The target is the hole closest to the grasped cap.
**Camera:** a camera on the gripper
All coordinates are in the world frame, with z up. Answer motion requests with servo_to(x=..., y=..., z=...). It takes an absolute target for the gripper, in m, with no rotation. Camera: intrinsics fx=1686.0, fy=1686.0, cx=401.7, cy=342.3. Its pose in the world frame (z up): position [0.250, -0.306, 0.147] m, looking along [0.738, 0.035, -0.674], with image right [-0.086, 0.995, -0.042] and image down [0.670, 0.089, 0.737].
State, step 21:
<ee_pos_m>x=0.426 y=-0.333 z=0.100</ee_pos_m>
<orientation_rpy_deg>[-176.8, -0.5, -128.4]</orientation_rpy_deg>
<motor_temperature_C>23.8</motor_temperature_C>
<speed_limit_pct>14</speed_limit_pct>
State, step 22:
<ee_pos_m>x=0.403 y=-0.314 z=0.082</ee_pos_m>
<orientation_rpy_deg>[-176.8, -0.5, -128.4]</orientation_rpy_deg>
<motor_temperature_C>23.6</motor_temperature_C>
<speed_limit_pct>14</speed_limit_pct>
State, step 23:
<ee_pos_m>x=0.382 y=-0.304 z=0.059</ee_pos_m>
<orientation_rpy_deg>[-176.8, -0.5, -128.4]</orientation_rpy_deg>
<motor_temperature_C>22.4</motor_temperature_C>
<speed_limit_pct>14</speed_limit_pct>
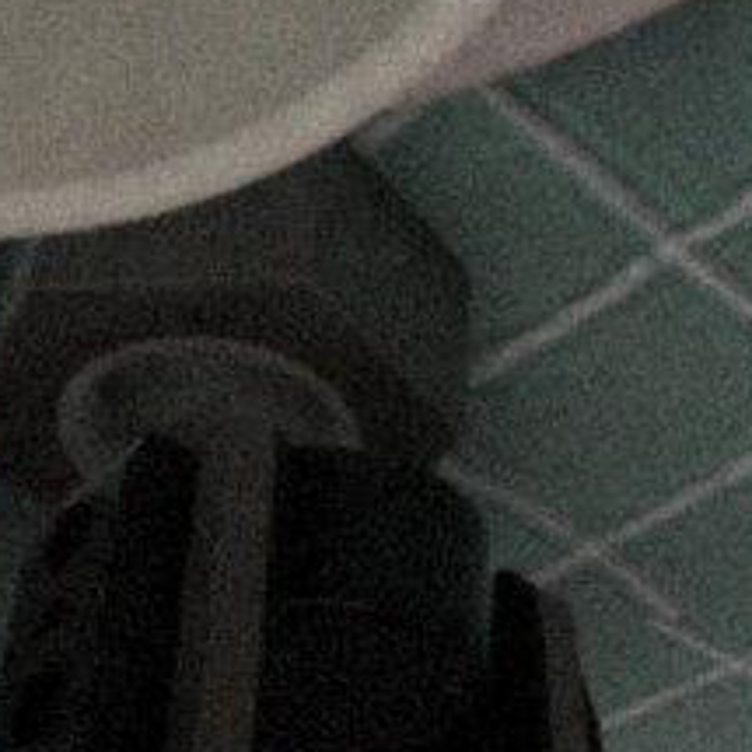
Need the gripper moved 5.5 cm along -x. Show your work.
Now at x=0.382 y=-0.304 z=0.059
Move by x=-0.055 y=0.000 z=0.000
x: 0.382 - 0.055 = 0.327
y: -0.304 + 0.000 = -0.304
z: 0.059 + 0.000 = 0.059
Final answer: servo_to(x=0.327, y=-0.304, z=0.059)
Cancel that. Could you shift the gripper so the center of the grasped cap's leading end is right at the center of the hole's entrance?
servo_to(x=0.402, y=-0.319, z=0.032)
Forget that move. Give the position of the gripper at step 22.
x=0.403 y=-0.314 z=0.082
